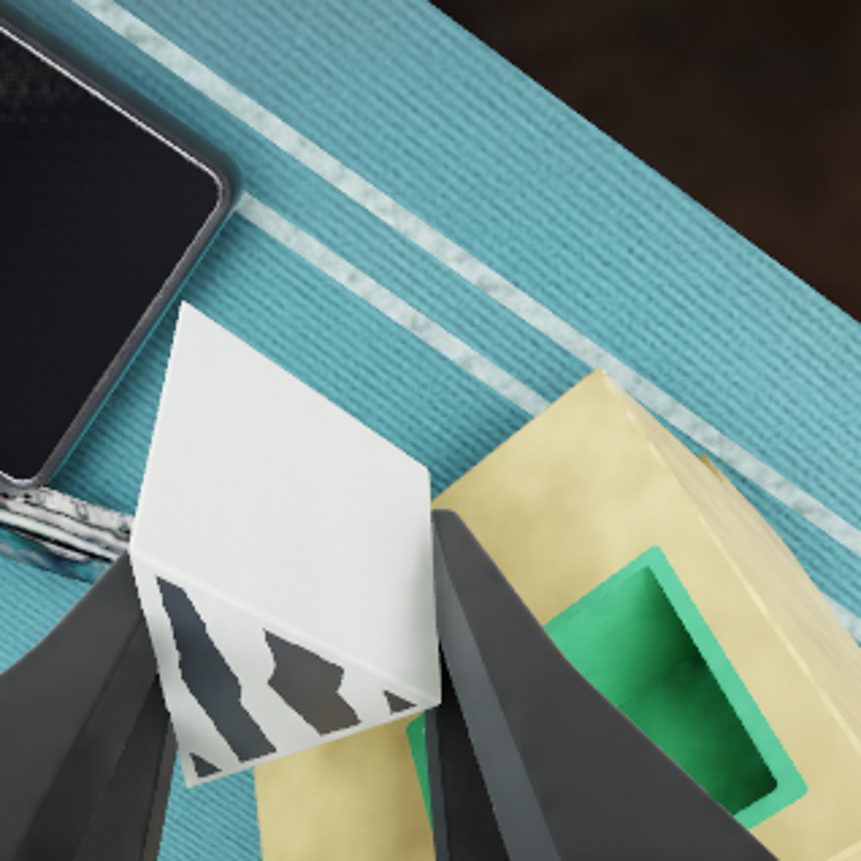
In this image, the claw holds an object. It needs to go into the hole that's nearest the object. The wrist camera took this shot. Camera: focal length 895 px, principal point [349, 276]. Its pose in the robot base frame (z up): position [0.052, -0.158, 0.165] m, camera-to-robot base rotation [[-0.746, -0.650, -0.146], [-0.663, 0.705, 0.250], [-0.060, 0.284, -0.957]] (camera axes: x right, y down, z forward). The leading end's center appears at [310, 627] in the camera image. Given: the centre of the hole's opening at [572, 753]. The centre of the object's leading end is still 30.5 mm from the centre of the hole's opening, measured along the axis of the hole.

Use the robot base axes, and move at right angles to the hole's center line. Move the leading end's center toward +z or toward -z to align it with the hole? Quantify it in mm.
13.6 mm +z

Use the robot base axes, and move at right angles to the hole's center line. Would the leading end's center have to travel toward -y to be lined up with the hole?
Yes
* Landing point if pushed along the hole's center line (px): [460, 703]

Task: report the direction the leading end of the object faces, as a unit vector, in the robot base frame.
[-0.93, 0.06, -0.36]

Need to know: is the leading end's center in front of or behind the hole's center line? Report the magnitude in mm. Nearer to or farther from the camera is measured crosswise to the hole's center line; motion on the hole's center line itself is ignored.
19.6 mm behind

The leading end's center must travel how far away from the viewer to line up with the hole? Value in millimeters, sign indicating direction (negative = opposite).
-19.6
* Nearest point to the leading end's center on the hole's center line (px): [417, 673]

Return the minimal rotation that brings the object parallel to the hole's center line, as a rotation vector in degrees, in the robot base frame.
[0, 0, 0]

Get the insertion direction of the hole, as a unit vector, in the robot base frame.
[-0.93, 0.06, -0.36]

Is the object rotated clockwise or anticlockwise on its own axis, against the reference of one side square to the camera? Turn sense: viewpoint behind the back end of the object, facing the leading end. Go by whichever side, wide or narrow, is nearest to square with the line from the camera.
Anticlockwise

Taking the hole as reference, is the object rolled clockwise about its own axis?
Yes

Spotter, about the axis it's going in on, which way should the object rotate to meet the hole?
Counterclockwise
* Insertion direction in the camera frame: [0.67, 0.55, 0.50]

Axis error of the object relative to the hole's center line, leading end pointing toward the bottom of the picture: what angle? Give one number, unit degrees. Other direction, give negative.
-0.2

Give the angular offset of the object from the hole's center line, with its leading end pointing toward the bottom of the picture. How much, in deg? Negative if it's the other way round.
-0.2
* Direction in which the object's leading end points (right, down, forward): [0.68, 0.54, 0.50]
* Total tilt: 0.2 degrees
